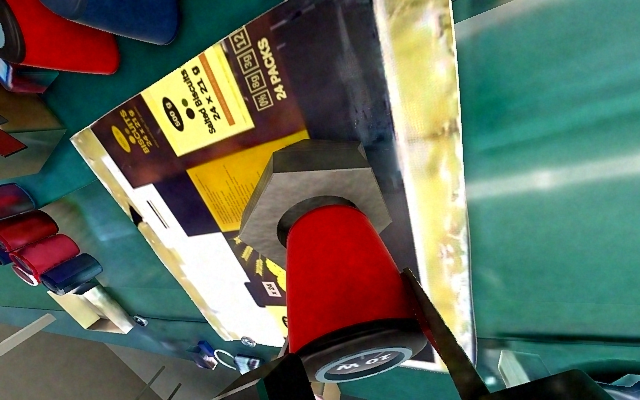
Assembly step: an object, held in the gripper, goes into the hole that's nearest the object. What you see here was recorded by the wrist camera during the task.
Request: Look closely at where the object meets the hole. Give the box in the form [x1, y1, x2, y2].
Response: [180, 120, 460, 400]
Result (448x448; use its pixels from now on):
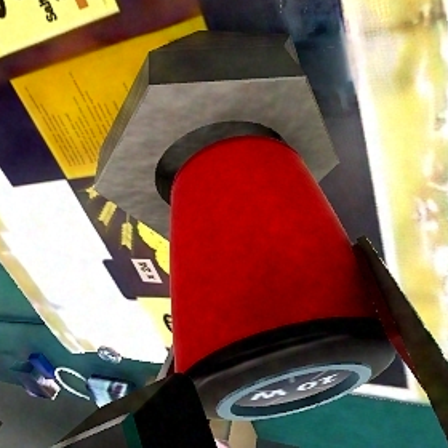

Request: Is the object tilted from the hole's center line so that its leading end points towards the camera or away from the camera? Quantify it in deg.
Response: Away, 3°

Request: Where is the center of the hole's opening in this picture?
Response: [224, 175]

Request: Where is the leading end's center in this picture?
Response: [239, 187]

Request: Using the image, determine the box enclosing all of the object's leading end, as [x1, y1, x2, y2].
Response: [171, 134, 304, 229]

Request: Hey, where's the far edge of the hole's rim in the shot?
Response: [235, 213]

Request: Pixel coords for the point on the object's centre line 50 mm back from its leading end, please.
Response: [263, 276]

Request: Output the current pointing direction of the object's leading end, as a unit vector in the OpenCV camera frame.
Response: [-0.16, -0.59, 0.79]

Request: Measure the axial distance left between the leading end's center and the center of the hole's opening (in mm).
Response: 10 mm

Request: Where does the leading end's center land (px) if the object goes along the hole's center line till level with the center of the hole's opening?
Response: [235, 174]
